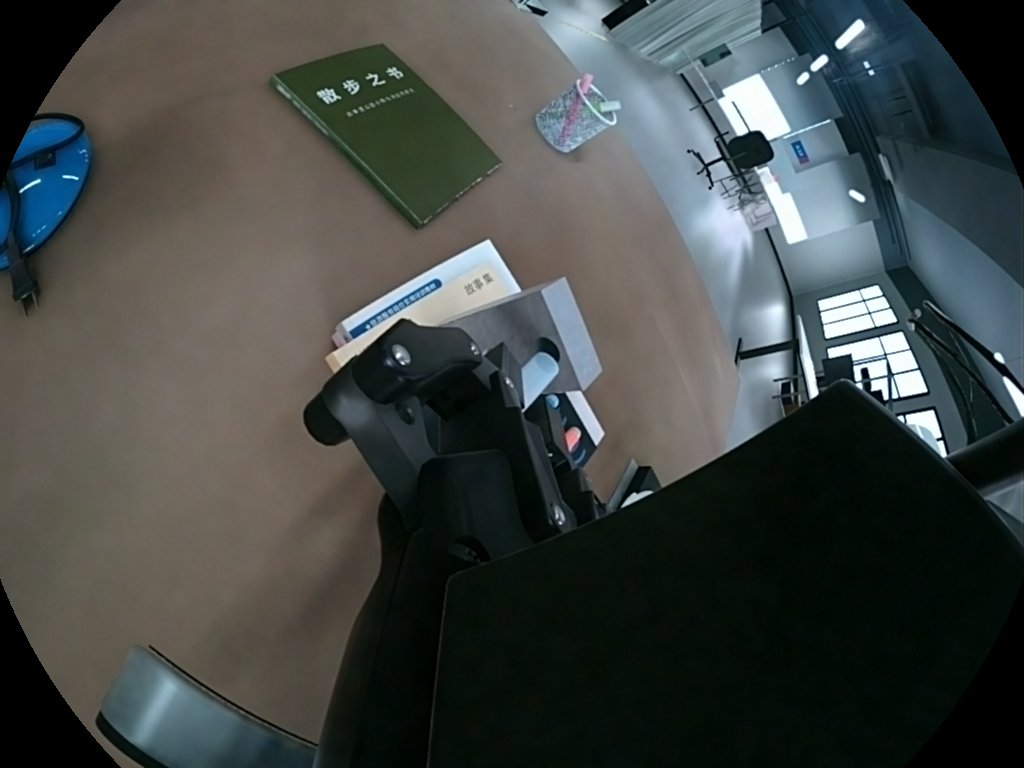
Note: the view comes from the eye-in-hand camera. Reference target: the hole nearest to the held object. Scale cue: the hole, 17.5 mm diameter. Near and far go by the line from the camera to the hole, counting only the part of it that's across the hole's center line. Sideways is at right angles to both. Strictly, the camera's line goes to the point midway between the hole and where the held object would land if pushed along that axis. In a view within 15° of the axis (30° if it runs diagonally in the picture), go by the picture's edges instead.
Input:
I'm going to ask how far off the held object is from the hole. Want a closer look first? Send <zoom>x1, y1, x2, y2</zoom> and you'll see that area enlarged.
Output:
<zoom>480, 320, 580, 420</zoom>
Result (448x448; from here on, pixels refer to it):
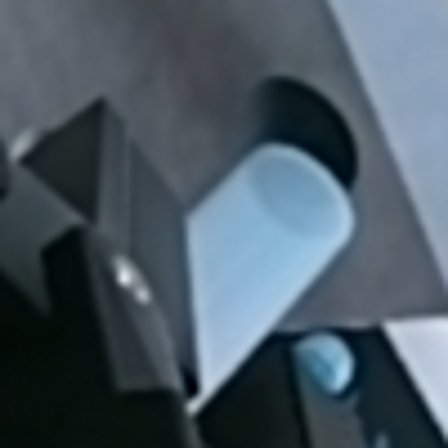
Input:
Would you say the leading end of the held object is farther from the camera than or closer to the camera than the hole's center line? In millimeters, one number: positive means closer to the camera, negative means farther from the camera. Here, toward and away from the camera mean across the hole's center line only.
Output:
-3.7
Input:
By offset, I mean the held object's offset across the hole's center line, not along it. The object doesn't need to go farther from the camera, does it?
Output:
No, it doesn't.
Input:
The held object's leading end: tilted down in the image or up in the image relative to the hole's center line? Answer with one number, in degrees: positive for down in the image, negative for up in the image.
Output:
-5
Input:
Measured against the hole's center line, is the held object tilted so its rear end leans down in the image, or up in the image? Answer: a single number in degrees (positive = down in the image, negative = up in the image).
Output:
5
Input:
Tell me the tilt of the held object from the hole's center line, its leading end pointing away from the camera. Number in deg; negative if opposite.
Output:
-8
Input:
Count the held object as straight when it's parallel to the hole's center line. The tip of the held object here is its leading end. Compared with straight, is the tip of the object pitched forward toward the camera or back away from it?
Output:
The tip is pitched forward toward the camera.
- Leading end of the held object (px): (298, 197)
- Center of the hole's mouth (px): (296, 142)
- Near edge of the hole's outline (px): (337, 107)
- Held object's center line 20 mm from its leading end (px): (199, 302)
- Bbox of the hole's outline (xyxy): [235, 76, 358, 207]
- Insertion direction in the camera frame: [0.61, -0.50, 0.62]
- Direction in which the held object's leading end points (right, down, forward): [0.61, -0.62, 0.50]
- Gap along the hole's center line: 2.0 mm
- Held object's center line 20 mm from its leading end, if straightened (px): (200, 281)
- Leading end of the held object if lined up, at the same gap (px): (286, 150)
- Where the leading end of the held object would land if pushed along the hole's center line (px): (307, 190)
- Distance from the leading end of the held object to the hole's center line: 6.4 mm
